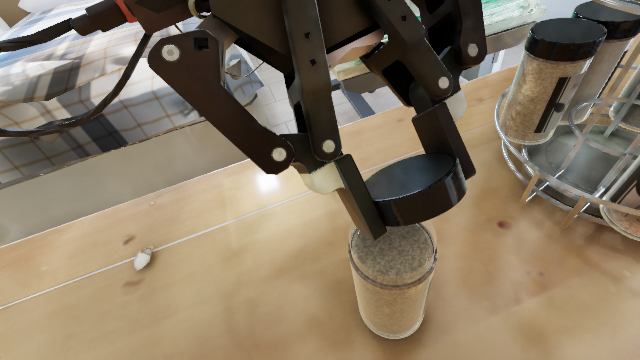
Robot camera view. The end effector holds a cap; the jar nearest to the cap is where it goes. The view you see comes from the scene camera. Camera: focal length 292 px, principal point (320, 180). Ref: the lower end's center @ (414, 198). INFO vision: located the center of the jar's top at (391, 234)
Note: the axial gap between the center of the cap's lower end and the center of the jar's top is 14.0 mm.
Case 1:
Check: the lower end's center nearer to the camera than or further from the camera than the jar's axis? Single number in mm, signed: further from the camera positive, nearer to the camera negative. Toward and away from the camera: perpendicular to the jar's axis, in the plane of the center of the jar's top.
+12

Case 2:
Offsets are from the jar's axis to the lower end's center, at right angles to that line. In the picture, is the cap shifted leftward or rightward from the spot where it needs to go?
It's shifted rightward.

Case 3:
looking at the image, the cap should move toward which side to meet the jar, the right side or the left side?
the left side

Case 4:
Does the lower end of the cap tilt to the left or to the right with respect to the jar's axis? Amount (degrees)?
Right, 22°

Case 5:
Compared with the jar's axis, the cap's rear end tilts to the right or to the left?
Left

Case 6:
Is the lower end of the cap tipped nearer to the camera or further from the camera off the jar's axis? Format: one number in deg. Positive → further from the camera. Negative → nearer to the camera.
-24

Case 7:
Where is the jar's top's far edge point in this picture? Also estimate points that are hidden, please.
(394, 201)

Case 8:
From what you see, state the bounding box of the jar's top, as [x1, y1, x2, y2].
[348, 201, 436, 275]

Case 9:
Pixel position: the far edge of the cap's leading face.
(421, 177)

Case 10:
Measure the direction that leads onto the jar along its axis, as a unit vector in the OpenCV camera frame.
[0.17, 0.68, 0.72]

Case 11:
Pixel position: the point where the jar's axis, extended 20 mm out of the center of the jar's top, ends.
(391, 209)

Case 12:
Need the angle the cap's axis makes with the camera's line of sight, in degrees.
64°

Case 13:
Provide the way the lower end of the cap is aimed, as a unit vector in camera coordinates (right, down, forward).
[0.42, 0.87, 0.26]

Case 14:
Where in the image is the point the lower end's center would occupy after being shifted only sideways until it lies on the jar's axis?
(391, 217)

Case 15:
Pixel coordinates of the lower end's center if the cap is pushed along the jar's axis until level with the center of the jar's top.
(412, 216)
